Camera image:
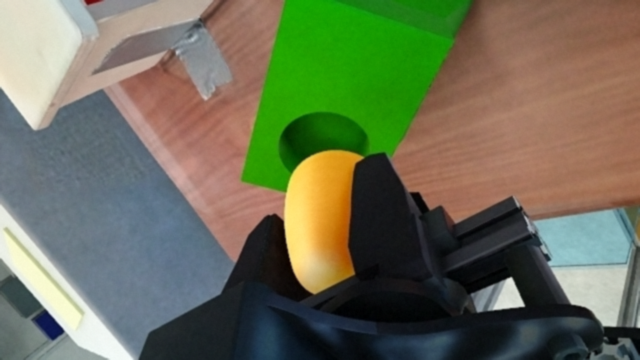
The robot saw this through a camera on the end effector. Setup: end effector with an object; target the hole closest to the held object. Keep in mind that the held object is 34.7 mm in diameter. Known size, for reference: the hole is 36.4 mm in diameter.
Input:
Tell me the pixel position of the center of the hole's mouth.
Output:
(324, 151)

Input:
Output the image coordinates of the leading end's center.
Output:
(338, 195)

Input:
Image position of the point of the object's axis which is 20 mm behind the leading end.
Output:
(332, 229)

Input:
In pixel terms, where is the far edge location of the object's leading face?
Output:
(335, 236)

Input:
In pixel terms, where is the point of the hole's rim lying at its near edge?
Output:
(325, 111)

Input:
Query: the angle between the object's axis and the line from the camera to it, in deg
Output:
31

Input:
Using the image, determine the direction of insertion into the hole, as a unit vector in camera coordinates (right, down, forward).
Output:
[0.04, -0.66, 0.75]

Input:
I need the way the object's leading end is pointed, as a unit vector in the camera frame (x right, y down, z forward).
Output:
[0.12, -0.48, 0.87]

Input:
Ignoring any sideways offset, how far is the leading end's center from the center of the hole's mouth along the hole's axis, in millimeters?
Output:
27.6 mm

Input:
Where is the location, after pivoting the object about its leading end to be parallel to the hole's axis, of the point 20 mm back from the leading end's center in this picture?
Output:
(337, 239)

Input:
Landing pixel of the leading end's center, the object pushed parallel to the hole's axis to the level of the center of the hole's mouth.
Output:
(339, 146)

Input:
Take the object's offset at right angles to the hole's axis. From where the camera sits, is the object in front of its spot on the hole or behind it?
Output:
in front

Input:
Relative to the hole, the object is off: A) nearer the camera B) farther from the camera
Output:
A

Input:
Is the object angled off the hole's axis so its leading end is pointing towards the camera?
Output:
No

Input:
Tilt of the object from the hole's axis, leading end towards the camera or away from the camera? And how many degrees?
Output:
12° away

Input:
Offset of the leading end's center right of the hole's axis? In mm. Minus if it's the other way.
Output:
5.8

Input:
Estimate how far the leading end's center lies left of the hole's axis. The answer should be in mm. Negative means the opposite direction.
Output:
-5.8

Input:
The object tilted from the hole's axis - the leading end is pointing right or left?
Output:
Right
